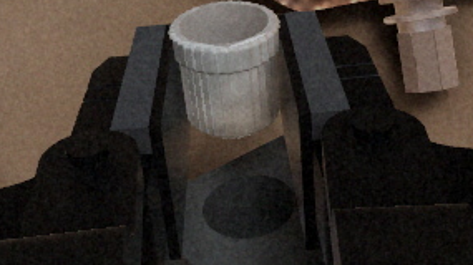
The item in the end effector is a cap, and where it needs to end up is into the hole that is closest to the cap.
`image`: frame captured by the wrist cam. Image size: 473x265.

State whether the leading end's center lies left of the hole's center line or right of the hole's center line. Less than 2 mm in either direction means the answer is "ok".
ok

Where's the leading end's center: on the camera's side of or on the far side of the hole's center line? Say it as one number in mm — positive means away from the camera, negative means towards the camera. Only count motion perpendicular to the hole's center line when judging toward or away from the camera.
2

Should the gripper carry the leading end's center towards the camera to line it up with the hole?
yes

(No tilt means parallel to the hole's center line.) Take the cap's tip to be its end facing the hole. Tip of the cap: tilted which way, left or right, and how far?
4° to the left

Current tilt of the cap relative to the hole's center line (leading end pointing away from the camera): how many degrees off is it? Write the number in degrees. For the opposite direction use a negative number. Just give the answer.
-1

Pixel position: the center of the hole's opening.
(248, 205)

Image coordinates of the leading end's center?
(233, 115)

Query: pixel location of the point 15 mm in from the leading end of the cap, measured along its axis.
(225, 38)

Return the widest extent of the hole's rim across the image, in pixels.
93 px

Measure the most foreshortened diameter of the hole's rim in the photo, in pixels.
62 px

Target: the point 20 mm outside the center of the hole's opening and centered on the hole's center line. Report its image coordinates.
(231, 116)

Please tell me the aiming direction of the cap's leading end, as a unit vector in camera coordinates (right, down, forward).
[0.10, 0.87, 0.49]

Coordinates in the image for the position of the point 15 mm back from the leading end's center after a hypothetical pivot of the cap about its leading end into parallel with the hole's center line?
(219, 40)

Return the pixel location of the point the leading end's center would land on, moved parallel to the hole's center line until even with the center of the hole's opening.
(249, 198)
